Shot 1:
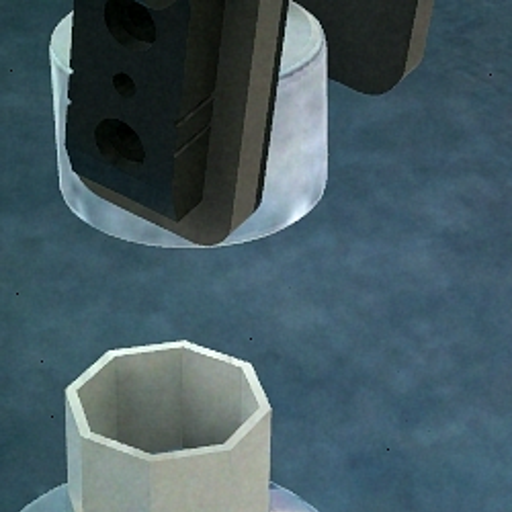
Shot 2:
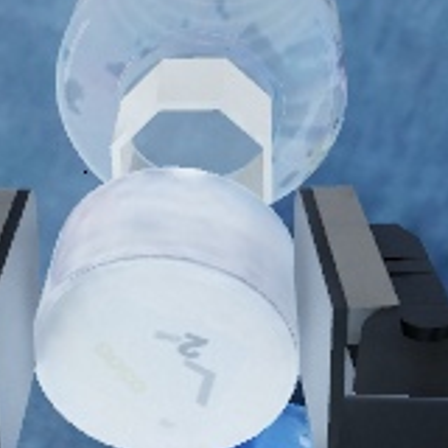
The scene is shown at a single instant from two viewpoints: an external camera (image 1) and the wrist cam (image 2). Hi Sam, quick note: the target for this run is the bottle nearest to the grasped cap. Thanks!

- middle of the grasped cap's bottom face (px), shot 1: (194, 188)
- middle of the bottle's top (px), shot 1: (169, 397)
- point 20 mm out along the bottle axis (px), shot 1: (169, 273)
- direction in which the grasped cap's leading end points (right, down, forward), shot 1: [-0.04, 0.85, 0.52]
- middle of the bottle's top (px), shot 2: (191, 174)
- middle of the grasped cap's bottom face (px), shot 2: (177, 266)
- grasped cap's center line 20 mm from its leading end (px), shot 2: (164, 359)
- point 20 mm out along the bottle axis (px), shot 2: (185, 236)
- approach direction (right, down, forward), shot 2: [0.04, -0.30, 0.95]
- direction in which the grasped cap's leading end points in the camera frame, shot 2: [0.06, -0.37, 0.93]
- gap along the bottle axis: 34 mm
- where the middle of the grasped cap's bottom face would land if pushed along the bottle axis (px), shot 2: (188, 155)
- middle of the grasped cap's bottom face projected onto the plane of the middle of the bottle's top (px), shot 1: (191, 404)
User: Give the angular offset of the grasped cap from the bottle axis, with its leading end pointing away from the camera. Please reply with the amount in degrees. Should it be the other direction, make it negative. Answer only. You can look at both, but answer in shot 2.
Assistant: -4
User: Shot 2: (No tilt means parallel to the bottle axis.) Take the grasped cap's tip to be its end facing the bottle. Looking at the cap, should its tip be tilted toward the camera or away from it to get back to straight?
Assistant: away
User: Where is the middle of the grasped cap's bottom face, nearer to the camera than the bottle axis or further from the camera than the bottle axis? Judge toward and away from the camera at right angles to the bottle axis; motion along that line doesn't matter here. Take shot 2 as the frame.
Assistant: nearer
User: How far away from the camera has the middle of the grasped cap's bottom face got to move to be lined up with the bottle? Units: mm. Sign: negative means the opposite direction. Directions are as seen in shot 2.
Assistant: 3
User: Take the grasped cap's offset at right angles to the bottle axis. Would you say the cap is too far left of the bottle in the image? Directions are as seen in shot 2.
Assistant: Yes
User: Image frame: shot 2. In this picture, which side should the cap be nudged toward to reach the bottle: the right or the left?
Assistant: It should be nudged toward the right.
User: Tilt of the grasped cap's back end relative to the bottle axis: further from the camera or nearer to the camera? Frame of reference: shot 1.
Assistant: further
